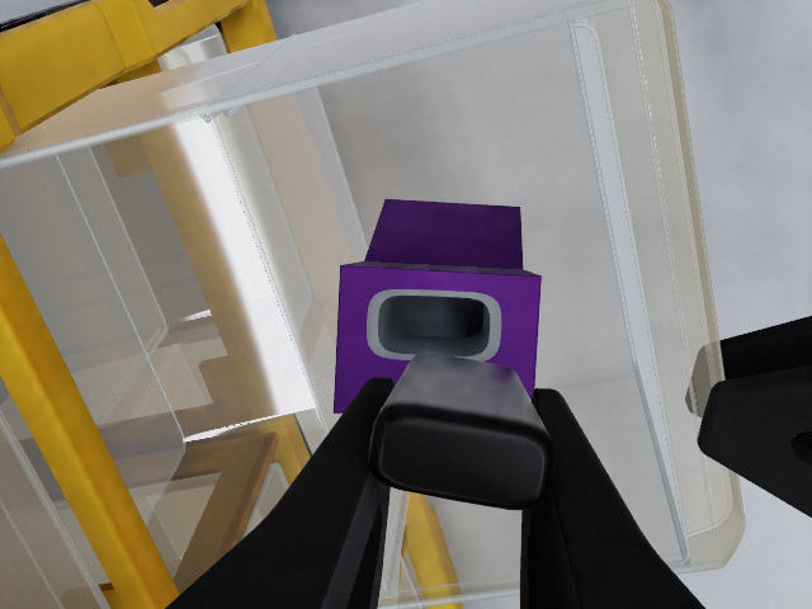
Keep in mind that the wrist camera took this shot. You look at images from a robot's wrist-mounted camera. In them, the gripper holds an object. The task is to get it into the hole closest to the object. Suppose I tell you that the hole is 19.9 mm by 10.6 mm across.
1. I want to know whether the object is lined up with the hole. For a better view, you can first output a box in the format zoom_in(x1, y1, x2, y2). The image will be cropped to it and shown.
zoom_in(350, 210, 610, 470)
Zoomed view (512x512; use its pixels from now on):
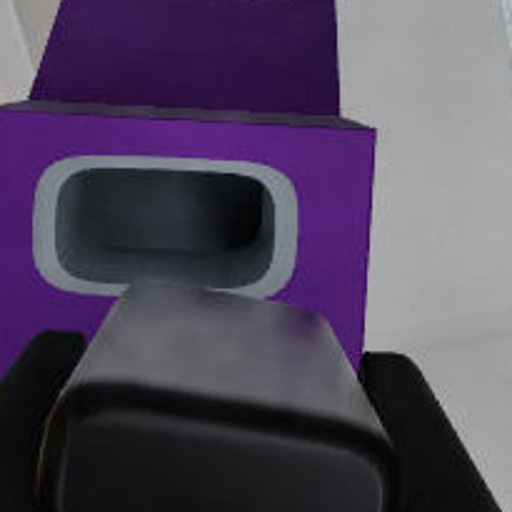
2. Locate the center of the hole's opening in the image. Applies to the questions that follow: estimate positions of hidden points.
[164, 228]
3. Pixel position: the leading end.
[220, 344]
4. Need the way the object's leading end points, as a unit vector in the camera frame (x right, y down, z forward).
[0.06, -0.04, 1.00]
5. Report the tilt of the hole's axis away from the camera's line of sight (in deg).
5
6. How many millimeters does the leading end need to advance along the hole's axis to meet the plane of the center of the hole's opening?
Unclear from nearly end-on: about 3 to 20 mm. A look from the side would settle it.
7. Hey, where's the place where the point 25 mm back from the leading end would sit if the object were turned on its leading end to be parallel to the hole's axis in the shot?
[223, 401]
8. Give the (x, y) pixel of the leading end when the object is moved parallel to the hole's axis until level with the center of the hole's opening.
[219, 320]
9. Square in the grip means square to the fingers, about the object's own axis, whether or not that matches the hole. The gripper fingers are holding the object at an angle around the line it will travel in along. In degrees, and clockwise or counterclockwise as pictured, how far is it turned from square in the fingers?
7 degrees, clockwise
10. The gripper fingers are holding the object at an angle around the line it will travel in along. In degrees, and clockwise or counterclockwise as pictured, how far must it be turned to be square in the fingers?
7 degrees, counterclockwise
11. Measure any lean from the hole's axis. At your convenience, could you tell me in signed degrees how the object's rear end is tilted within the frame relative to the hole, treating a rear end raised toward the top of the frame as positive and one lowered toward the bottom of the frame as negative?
+2°
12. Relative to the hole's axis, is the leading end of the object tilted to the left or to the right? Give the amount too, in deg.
1 degree right
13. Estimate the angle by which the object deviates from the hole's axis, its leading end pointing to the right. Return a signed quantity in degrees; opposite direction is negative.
1
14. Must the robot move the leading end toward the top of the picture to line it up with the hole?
Yes
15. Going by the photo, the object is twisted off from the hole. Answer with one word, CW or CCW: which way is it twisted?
CW
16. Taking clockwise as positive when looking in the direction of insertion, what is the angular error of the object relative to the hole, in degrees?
7°
